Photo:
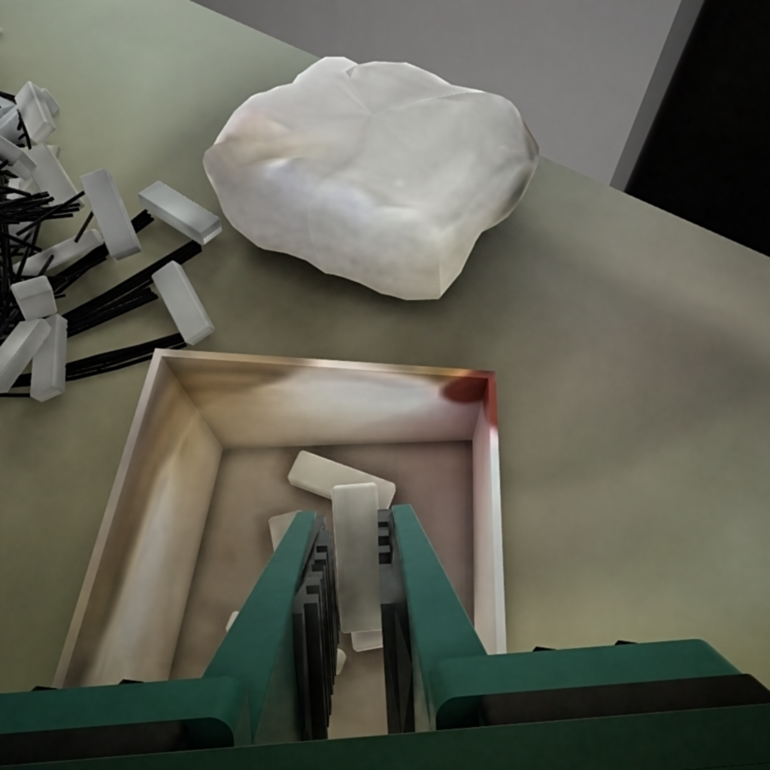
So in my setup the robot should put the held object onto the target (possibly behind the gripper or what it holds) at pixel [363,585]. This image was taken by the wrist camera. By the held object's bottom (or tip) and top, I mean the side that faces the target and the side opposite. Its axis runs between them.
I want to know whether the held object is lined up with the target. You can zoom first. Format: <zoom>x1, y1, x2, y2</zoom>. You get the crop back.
<zoom>230, 420, 480, 670</zoom>
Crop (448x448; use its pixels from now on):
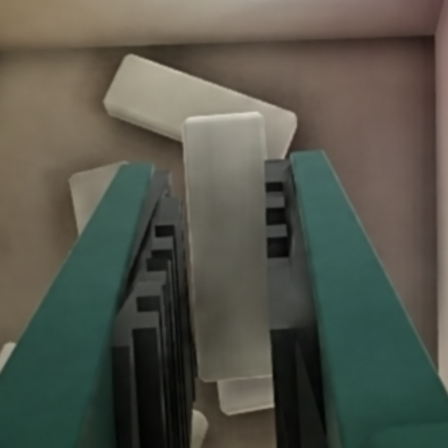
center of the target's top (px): [240, 297]
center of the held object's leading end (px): [232, 239]
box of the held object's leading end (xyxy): [184, 111, 282, 371]
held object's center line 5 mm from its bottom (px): [231, 245]
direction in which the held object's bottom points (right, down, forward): [-0.01, 0.12, 0.99]

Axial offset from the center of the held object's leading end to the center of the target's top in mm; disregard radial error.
Hard to tell when looking along the axis: about 22 to 41 mm. A look from the side would settle it.
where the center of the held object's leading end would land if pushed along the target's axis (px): [245, 291]
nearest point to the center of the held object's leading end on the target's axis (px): [225, 246]
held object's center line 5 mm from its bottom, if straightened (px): [230, 230]

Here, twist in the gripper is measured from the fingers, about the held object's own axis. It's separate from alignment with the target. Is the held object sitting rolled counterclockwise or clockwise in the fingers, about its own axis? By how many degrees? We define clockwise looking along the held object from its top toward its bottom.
counterclockwise, 0.7 deg

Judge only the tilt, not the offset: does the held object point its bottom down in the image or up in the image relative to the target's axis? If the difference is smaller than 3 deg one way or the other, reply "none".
up

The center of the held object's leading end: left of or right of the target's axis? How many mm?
right, 0.9 mm

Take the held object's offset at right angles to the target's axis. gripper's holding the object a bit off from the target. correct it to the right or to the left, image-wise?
to the left

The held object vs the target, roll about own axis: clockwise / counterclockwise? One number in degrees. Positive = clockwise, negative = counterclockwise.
4.7

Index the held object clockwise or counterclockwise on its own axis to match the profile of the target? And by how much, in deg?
counterclockwise, 4.7 deg

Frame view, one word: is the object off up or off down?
up
